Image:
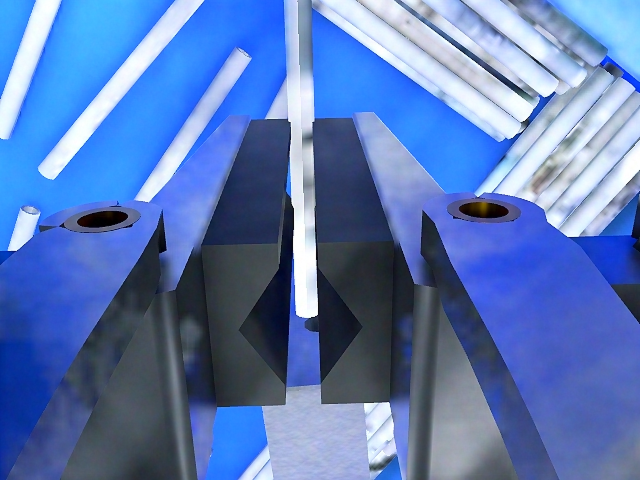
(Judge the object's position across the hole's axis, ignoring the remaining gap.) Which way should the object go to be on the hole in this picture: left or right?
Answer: right
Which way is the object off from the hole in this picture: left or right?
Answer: left
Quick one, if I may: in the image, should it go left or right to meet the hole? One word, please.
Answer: right
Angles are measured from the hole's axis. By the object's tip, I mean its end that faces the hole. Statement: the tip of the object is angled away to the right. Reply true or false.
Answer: false
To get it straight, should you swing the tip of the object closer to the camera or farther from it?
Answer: farther
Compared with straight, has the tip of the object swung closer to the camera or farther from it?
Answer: closer
